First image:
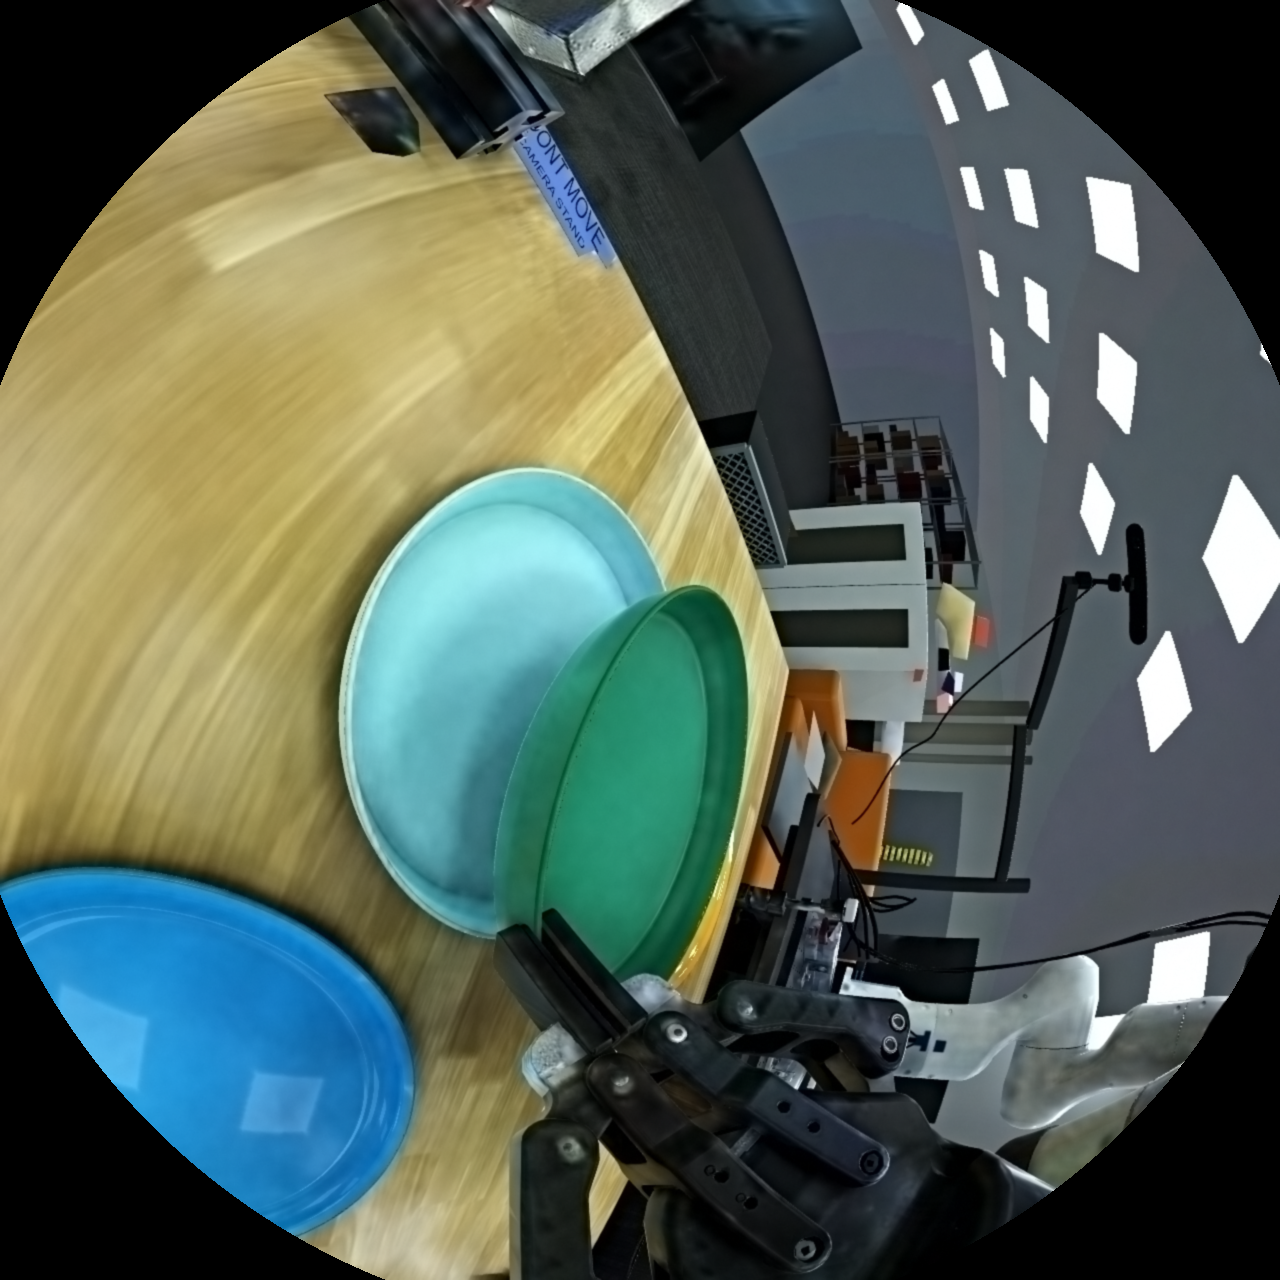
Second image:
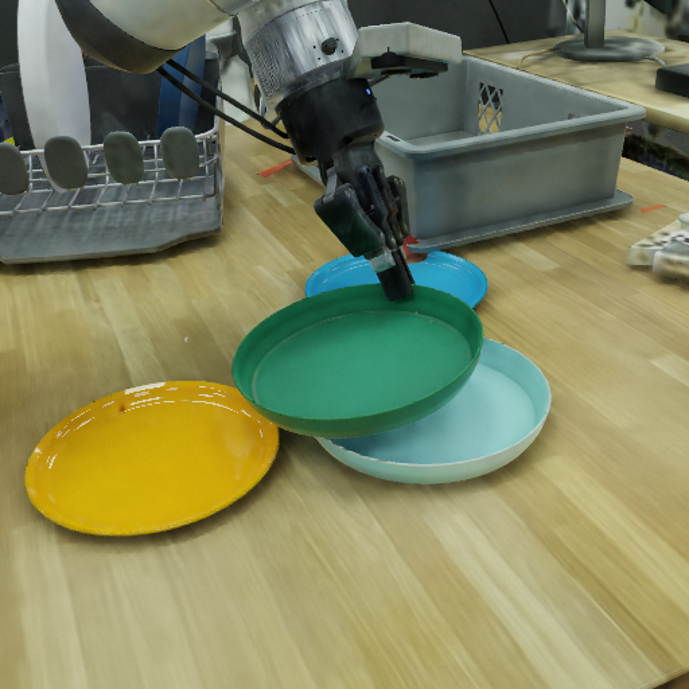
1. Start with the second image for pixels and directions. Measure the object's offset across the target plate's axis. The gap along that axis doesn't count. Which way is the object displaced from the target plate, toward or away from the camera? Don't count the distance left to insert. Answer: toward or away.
away
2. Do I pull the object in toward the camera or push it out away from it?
Pull it in toward the camera, 4.4 mm.
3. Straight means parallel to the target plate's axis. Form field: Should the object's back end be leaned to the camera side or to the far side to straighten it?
The back end should be leaned 2° to the far side.
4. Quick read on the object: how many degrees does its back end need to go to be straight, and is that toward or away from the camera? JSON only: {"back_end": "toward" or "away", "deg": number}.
{"back_end": "away", "deg": 2}
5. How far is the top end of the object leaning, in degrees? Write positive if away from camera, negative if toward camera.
-2°
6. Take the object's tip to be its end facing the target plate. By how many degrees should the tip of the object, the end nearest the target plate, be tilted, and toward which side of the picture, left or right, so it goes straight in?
6° to the left
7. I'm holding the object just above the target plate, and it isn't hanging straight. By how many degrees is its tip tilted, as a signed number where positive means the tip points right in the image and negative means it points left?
6°
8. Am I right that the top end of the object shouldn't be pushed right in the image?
No
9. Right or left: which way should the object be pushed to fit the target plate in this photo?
It should be pushed to the right.
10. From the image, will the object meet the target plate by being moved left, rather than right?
No
